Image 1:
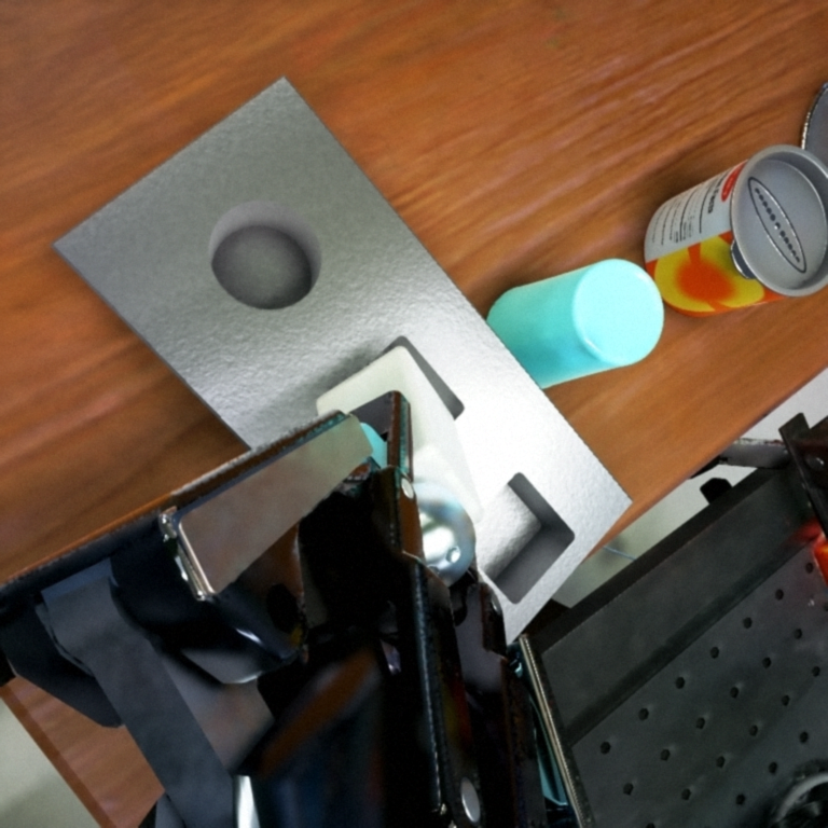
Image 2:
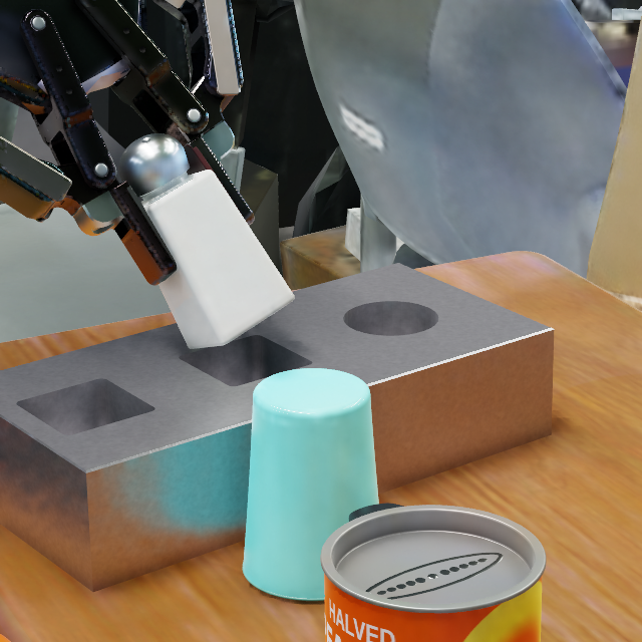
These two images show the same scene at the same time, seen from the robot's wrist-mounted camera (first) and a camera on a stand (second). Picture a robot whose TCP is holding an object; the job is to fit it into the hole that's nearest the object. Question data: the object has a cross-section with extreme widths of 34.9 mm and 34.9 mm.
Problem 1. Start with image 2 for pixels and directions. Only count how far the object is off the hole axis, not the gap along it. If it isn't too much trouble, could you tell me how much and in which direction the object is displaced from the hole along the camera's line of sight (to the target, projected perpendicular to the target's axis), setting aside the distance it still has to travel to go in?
8 mm away from the camera

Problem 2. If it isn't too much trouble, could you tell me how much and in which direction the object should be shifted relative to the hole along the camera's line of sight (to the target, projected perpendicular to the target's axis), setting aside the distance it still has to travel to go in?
8 mm toward the camera

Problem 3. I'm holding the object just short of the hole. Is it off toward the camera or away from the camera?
It's off away from the camera.

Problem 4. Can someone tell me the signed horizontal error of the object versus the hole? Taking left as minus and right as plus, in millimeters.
-1 mm

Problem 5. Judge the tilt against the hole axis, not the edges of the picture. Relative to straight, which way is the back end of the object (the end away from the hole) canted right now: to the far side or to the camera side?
Far side

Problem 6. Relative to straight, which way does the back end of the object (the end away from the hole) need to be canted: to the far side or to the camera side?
Camera side

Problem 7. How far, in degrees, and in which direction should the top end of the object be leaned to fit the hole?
27° to the right

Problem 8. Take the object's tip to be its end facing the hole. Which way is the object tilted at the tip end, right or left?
Right

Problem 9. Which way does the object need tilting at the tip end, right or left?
Left
